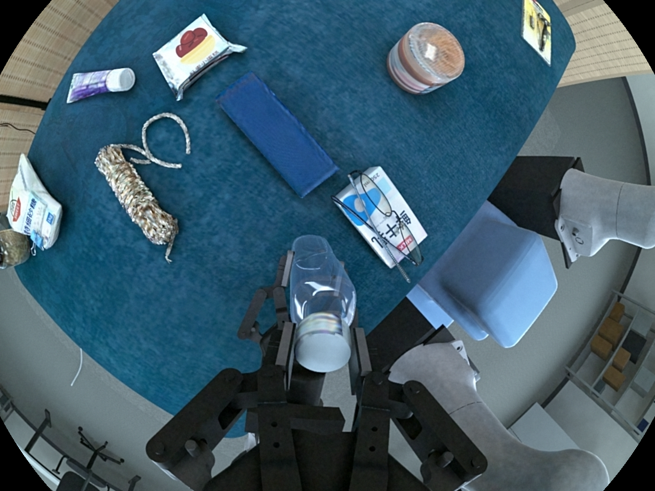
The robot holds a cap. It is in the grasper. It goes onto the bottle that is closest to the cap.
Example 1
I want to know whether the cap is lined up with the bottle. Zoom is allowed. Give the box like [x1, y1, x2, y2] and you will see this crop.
[300, 270, 400, 370]
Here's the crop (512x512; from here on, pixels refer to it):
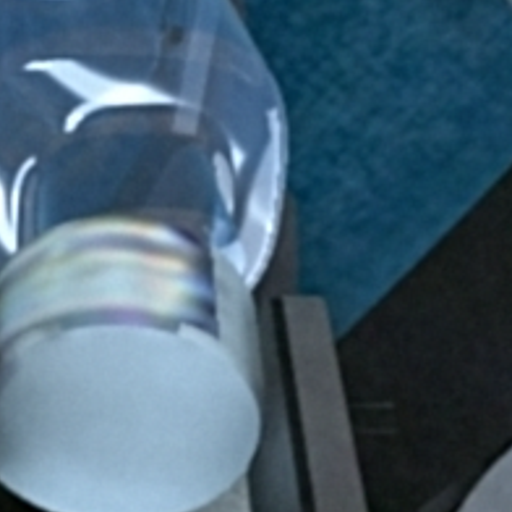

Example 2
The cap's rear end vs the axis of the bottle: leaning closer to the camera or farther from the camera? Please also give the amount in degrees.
Farther, 5 degrees

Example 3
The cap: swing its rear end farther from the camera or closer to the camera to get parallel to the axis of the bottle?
Closer

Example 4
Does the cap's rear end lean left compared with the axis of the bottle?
Yes

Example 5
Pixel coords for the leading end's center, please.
[118, 327]

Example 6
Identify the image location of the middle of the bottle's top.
[147, 298]

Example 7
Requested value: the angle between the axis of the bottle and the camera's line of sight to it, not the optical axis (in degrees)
35 degrees

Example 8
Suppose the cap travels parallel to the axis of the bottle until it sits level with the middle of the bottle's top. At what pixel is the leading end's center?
[113, 302]

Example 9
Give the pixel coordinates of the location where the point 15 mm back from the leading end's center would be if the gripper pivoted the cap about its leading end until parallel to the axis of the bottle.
[134, 401]

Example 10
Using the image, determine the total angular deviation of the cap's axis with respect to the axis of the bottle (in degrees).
9 degrees
